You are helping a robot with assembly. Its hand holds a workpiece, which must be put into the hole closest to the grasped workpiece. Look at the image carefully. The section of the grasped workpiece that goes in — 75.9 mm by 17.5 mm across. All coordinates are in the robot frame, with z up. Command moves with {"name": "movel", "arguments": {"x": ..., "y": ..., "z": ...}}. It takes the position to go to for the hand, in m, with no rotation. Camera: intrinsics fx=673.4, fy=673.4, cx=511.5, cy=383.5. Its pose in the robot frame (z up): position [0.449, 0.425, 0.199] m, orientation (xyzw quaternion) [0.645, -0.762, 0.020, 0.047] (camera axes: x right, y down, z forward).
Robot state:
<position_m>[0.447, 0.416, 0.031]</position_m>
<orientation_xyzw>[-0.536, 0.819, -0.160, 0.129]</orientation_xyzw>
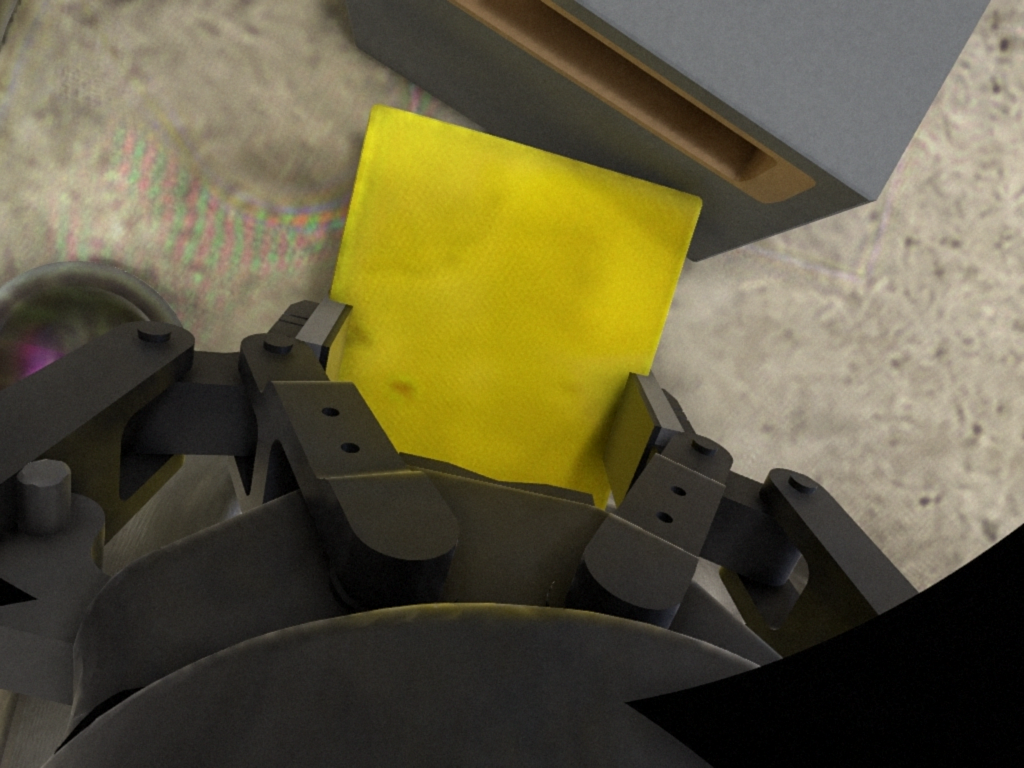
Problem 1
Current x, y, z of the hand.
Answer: [0.447, 0.416, 0.031]
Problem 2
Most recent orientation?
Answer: [-0.536, 0.819, -0.160, 0.129]
